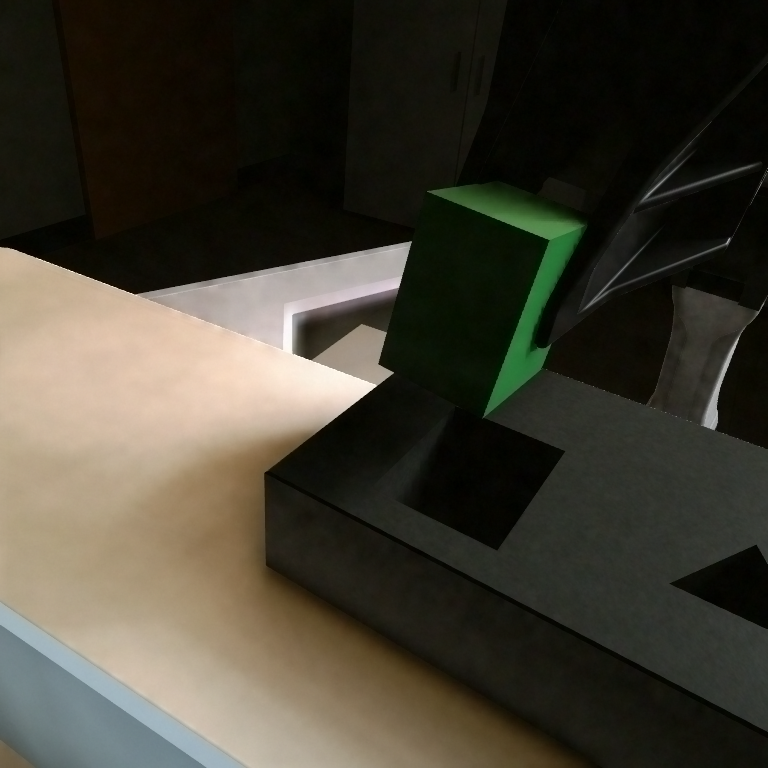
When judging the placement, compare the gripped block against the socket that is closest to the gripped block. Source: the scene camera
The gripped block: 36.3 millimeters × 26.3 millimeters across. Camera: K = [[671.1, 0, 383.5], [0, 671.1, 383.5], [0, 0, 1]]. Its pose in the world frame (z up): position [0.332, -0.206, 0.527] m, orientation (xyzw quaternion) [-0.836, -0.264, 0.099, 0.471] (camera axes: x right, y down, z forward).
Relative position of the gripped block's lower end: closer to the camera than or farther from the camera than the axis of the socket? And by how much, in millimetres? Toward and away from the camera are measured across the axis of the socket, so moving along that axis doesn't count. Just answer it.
15 mm farther
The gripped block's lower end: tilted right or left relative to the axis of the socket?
left
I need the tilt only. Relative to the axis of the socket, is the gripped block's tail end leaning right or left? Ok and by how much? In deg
8° right
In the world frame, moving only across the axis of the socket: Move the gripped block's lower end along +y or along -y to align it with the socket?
-y
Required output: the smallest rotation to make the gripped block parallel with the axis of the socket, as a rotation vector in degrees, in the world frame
[8, -6, 0]
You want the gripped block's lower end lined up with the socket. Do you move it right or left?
right
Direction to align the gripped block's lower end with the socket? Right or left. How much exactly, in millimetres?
6 mm right
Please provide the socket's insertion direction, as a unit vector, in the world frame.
[0.00, 0.00, -1.00]
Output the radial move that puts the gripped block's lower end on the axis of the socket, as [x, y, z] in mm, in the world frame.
[11.2, -12.2, 0.0]
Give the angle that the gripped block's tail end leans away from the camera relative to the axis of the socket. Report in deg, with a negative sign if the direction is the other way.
5
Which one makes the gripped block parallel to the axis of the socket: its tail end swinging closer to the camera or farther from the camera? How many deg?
5° closer
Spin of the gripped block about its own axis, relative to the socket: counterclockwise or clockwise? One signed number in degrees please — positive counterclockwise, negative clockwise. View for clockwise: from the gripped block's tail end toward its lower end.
-1
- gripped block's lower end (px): (464, 367)
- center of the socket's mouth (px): (473, 468)
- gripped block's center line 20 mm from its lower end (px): (491, 289)
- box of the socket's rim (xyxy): [370, 406, 565, 550]
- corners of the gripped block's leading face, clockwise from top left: (377, 364), (450, 326), (541, 369), (482, 419)
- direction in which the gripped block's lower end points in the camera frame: [-0.24, 0.85, 0.47]
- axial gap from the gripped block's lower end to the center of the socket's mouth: 17 mm
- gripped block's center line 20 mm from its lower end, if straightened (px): (478, 289)
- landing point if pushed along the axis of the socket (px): (454, 425)
